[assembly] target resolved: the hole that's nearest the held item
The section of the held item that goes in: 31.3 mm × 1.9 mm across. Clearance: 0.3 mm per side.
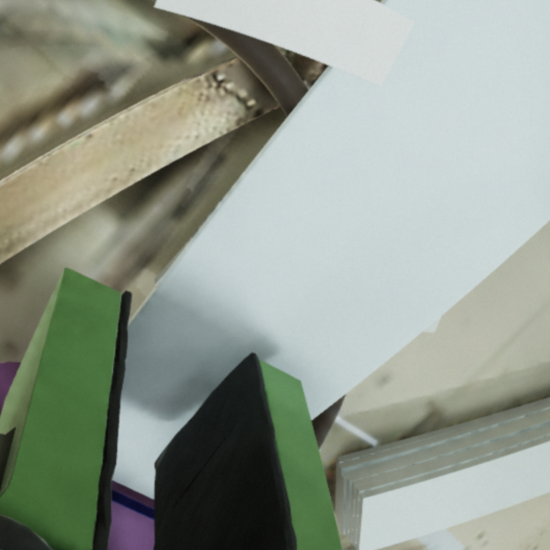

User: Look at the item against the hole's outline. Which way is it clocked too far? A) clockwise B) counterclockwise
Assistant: A
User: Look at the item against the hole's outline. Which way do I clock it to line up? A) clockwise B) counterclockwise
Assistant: B
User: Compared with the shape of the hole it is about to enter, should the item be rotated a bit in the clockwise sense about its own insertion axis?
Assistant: No
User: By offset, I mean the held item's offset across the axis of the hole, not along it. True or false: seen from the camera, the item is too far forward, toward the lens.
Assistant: False
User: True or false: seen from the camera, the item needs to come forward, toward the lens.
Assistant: True
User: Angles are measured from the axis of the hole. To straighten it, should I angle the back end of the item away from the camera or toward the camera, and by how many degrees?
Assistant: Away from the camera, 17 degrees
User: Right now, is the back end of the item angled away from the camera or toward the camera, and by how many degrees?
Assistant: Toward the camera, 17 degrees
